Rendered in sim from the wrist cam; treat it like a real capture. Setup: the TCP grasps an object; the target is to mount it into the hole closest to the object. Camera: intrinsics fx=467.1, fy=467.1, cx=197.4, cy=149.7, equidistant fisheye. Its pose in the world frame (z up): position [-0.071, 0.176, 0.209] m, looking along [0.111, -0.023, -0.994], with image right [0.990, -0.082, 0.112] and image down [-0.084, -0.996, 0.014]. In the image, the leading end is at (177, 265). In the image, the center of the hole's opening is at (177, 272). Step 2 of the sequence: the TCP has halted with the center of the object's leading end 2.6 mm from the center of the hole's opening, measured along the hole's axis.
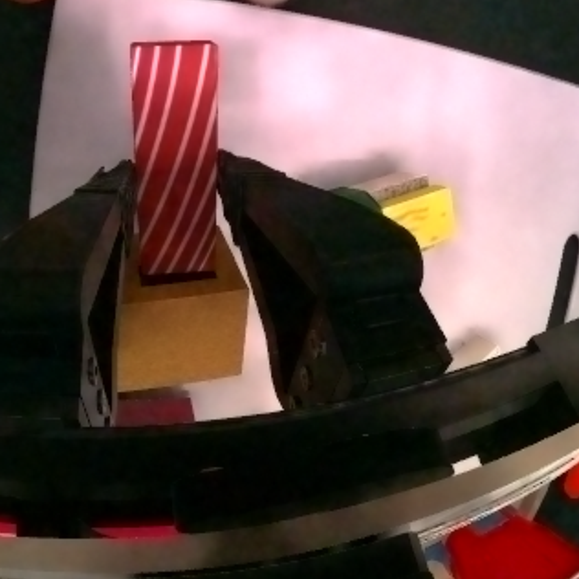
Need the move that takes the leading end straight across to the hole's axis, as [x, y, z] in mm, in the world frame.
[-0.2, -0.1, 0.4]

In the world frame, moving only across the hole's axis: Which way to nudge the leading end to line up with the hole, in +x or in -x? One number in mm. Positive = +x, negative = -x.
-0.2

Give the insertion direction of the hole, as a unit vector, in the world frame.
[-0.04, -0.93, -0.37]

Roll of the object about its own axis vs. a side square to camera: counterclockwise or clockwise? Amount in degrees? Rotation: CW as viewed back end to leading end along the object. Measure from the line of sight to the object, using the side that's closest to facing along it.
counterclockwise, 6 deg

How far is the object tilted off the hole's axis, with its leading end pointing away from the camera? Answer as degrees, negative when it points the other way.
-2

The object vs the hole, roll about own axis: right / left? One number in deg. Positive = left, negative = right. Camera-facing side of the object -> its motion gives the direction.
+3

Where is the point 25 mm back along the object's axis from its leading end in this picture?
(176, 201)

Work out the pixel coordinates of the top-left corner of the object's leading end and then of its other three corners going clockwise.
(140, 259), (209, 254), (215, 270), (142, 276)

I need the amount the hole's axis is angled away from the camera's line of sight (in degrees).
52 deg

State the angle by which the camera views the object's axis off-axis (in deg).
55 deg

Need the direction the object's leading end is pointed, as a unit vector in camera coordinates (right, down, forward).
[0.00, 0.94, 0.35]

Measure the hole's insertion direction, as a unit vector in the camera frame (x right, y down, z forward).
[0.00, 0.92, 0.39]

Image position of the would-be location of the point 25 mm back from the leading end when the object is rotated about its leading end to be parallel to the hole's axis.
(175, 203)

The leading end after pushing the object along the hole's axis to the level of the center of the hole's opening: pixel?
(177, 271)

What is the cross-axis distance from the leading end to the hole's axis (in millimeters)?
0.4 mm

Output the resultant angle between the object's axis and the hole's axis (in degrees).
2 deg
